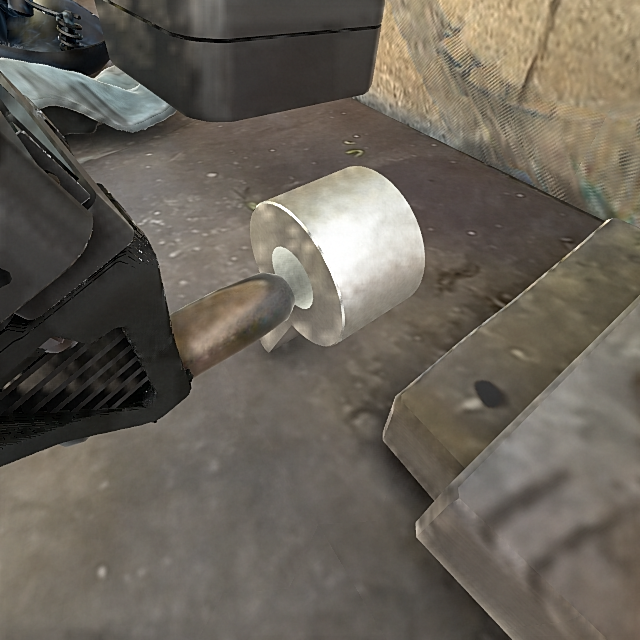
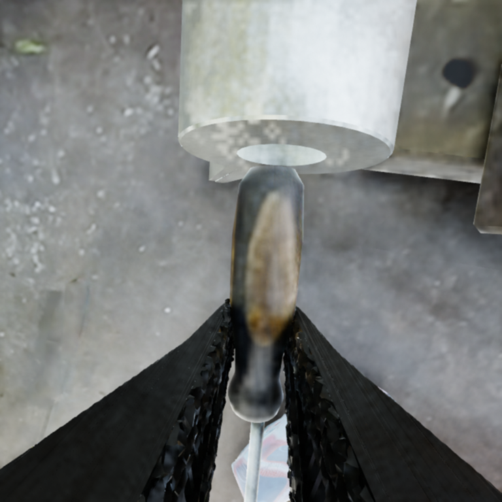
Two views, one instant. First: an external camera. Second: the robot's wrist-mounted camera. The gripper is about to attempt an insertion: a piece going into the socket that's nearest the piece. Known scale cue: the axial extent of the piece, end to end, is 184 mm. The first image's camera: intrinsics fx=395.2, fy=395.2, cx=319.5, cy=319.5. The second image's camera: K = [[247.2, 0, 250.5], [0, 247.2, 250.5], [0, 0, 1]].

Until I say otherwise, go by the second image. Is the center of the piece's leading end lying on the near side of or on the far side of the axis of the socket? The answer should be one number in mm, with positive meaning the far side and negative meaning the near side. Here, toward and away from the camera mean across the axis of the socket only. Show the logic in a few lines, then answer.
The second image: leading end at [273, 166], socket at [280, 156]
The first image: leading end at [286, 290], socket at [291, 279]
Let g be the gap along the axis, d the offset away from the second image's camera, and s the offset to the right in the second image
s ≈ -2.1 mm
In the second image it looks 3.1 mm out along the axis: 0.98 g + 0.22 d = 3.1
In the first image it looks 2.7 mm across the axis (down is positive): 0.68 d + 0.74 s = 2.7
Solving: g = 1.8 mm, d = 6.3 mm
Answer: 6.3
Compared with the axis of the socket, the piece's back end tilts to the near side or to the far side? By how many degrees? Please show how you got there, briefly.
Leading end at [273, 166]
50 mm back along its center line: [261, 311]
If it were straight, that would be at [260, 312]
The difference has a component of 0.4 px to the far side
At about 1.09 px/mm, that's 0.4 / 1.09 = 0.4 mm
Its back end leans asin(0.4 / 50) = 0° that way
Answer: 0°
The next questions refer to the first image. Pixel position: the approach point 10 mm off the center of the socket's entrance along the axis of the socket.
[269, 290]
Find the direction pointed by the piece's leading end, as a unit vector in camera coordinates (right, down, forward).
[0.78, -0.47, 0.41]
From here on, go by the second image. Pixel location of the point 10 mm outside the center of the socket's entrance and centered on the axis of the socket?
[277, 191]
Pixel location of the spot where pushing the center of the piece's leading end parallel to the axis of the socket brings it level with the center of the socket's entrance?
[273, 160]
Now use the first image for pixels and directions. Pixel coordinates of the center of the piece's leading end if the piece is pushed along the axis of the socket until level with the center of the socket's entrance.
[289, 288]
